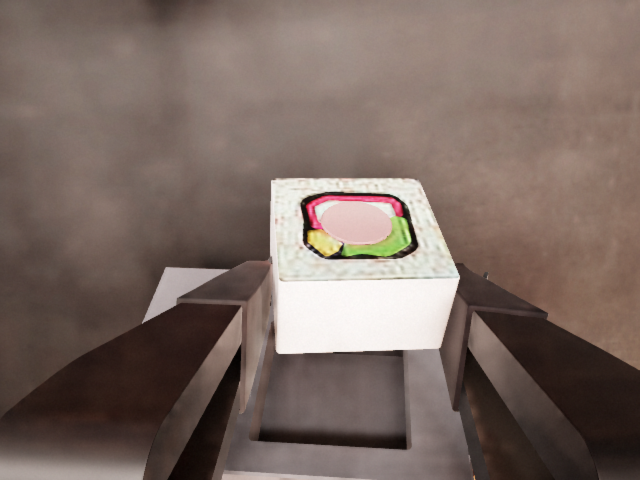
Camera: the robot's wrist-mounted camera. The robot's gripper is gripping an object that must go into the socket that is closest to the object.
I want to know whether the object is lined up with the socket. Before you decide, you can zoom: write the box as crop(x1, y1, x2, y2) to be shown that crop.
crop(200, 140, 540, 480)
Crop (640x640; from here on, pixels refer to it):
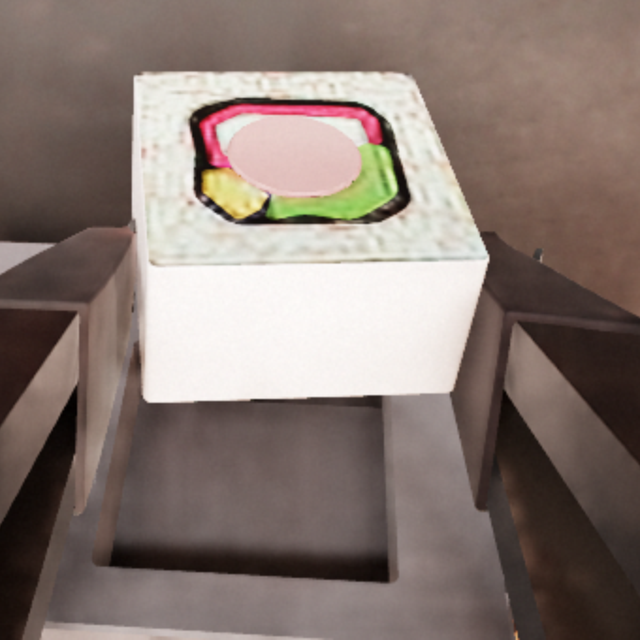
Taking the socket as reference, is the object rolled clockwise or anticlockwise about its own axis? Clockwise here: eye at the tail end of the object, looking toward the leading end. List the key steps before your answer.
Across its leading end, its midline runs from (136, 294) to (417, 288)
Matched to the socket, that would run from (137, 276) to (421, 305)
So it's rolled about 10° anticlockwise
Answer: Anticlockwise
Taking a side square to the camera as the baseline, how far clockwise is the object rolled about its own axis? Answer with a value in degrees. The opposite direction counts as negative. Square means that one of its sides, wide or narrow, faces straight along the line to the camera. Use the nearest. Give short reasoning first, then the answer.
Across its leading end, its midline runs from (136, 294) to (417, 288)
Square to the camera, that would run from (138, 272) to (421, 309)
So it's rolled about 13° anticlockwise
Answer: -13
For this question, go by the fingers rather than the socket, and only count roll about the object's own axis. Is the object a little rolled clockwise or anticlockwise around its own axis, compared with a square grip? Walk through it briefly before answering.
Across its leading end, its midline runs from (136, 294) to (417, 288)
Square in the fingers, that would run from (137, 278) to (421, 303)
So it's rolled about 9° anticlockwise
Answer: Anticlockwise
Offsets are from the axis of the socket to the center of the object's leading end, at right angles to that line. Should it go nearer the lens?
Yes
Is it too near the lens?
No
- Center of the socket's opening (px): (252, 448)
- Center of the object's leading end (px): (279, 291)
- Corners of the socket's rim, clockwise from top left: (134, 339), (388, 350), (399, 584), (90, 565)
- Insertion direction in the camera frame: [0.02, 0.78, 0.62]
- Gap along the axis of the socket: 25.9 mm
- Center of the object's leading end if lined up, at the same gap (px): (251, 315)
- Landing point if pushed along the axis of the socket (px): (277, 423)
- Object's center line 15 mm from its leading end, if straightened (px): (280, 200)
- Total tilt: 5°
